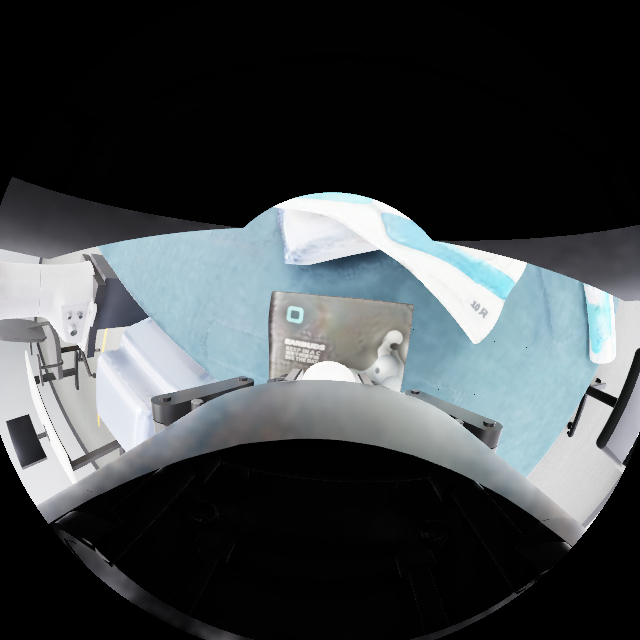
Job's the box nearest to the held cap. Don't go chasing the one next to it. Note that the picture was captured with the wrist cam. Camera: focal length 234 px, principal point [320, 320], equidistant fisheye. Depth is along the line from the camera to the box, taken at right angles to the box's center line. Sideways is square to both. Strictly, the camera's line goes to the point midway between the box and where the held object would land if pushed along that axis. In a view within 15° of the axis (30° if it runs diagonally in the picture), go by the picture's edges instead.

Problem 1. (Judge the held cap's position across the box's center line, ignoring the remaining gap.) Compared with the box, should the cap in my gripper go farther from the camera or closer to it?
It should go closer to the camera.

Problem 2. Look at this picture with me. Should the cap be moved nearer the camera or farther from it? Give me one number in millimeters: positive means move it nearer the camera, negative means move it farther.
+12.8 mm

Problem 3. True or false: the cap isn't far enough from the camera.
False

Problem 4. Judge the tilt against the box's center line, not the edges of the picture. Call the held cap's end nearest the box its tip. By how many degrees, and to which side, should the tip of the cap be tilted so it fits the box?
13° to the right

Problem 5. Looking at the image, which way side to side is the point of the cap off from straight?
Left
